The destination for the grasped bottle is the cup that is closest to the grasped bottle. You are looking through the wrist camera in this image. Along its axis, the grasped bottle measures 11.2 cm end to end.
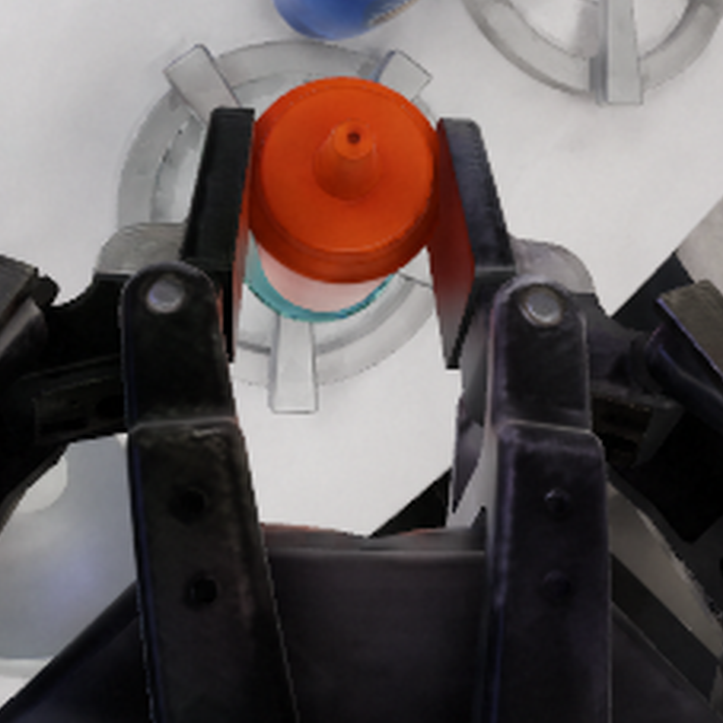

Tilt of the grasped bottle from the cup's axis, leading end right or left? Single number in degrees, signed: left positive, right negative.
-5

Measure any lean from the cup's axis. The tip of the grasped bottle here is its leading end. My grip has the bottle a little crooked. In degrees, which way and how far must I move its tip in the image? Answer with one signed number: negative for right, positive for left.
5°

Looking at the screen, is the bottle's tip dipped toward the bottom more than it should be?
Yes

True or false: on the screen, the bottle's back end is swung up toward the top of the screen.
True

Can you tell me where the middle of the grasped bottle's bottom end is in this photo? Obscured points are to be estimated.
(324, 246)

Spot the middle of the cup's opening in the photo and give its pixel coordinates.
(319, 239)

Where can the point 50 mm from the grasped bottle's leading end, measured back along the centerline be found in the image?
(333, 214)

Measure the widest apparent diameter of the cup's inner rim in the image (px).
163 px

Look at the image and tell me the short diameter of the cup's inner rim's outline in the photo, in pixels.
159 px

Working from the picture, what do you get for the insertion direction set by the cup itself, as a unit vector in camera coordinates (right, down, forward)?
[-0.09, -0.04, 0.99]

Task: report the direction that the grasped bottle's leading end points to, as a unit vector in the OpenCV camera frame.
[0.00, 0.22, 0.98]

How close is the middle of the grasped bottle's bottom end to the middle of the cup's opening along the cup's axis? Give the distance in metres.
Unclear from nearly end-on: roughly 0.0000 to 0.0200 m. A side view would help.

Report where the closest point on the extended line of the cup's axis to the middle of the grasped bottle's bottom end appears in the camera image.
(325, 245)

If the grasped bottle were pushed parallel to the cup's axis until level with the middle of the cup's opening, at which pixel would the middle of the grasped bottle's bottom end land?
(318, 240)
